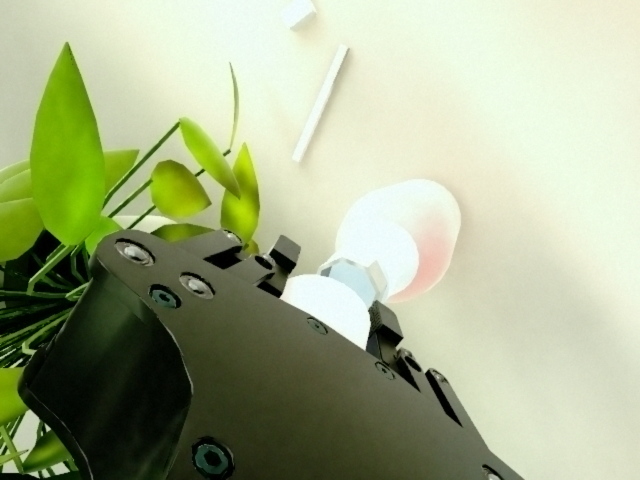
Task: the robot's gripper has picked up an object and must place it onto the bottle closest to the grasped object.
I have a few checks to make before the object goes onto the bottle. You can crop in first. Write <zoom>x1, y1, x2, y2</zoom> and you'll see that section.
<zoom>270, 220, 450, 400</zoom>
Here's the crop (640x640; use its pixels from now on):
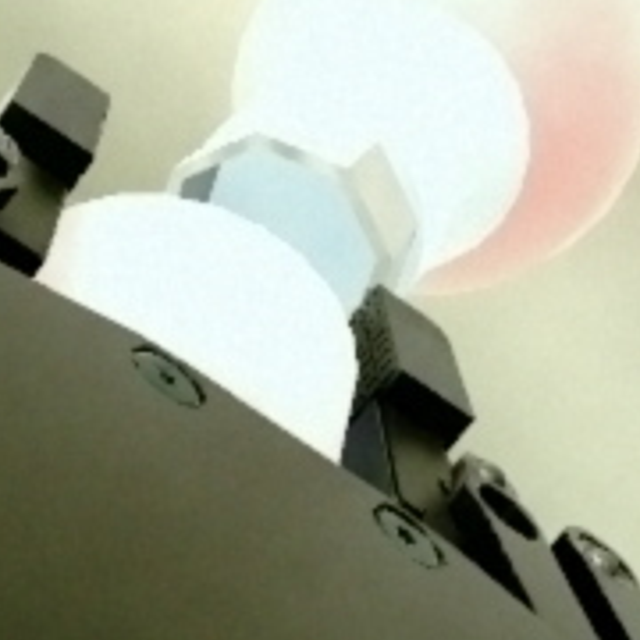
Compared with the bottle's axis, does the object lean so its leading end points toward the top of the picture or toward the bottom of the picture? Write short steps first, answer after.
Leading end at (173, 345)
10 mm back along its center line: (141, 432)
If it were straight, that would be at (127, 390)
The difference has a component of 43.3 px toward the bottom of the picture
At about 12.49 px/mm, that's 43.3 / 12.49 = 3.5 mm
Its rear end leans asin(3.5 / 10) = 20° that way, so its leading end points toward the top of the picture
Answer: Up
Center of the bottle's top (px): (265, 257)
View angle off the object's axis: 44°
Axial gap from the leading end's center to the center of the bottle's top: 25.3 mm
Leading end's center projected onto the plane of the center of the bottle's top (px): (264, 256)
